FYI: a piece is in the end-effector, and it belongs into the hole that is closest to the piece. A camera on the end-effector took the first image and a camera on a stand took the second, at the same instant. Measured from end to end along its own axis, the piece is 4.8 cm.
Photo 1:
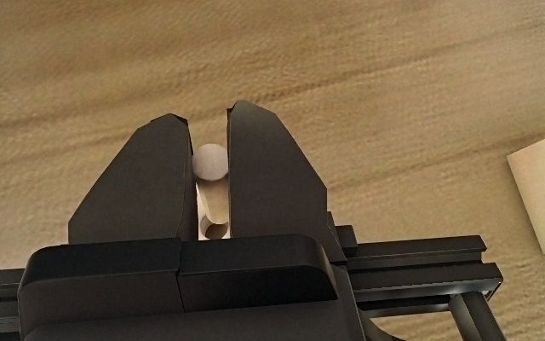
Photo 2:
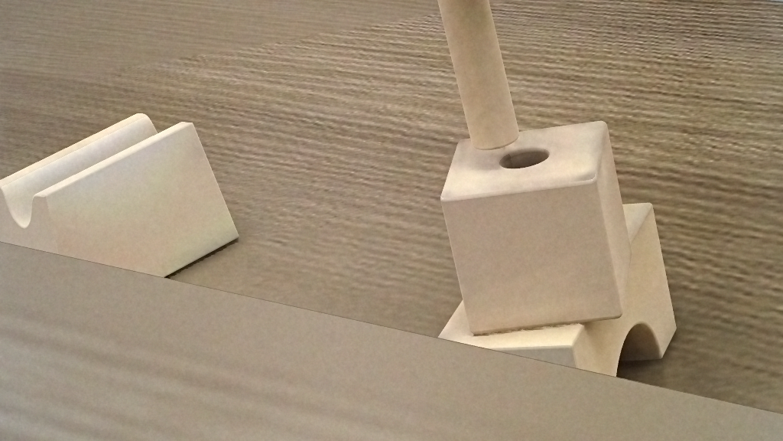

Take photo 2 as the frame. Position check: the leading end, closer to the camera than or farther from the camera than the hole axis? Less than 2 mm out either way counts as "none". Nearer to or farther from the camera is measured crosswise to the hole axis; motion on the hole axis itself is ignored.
none

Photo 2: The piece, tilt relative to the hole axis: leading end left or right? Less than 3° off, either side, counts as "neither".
neither

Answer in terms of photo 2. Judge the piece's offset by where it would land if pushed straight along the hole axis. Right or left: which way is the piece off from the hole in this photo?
It's off to the left.
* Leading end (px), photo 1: [219, 210]
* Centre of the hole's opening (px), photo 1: [214, 225]
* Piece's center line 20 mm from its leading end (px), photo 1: [216, 194]
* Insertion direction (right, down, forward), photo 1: [-0.06, 0.32, 0.95]
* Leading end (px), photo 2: [496, 141]
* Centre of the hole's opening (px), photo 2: [524, 157]
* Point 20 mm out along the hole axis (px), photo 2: [503, 60]
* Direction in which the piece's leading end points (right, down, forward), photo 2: [0.23, 0.90, 0.38]
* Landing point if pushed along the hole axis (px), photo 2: [500, 162]
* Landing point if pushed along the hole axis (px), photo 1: [220, 213]
